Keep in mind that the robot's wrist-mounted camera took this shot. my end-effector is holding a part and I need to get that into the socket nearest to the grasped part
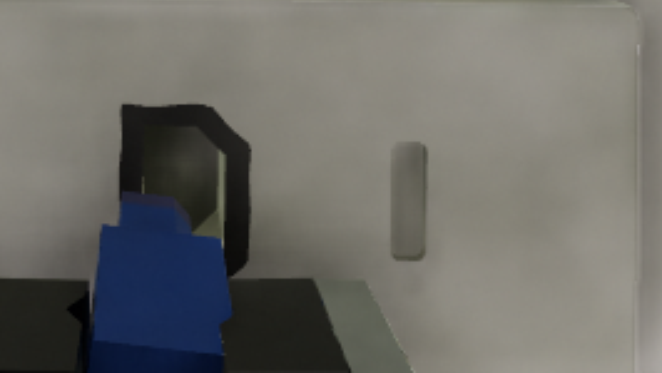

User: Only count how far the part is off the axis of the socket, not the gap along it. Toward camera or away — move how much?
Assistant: 4 mm toward the camera.

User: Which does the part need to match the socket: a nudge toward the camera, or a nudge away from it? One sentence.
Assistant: It needs a nudge toward the camera.

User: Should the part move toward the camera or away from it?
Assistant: toward

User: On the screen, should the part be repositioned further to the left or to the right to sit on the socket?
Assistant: It should be repositioned further to the right.

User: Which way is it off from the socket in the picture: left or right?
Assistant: Left

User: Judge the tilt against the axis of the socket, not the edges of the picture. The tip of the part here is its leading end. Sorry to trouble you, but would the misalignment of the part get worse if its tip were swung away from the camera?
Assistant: No

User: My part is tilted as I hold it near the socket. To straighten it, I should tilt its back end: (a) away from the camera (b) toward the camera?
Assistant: b

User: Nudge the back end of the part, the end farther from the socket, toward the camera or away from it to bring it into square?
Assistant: Toward the camera
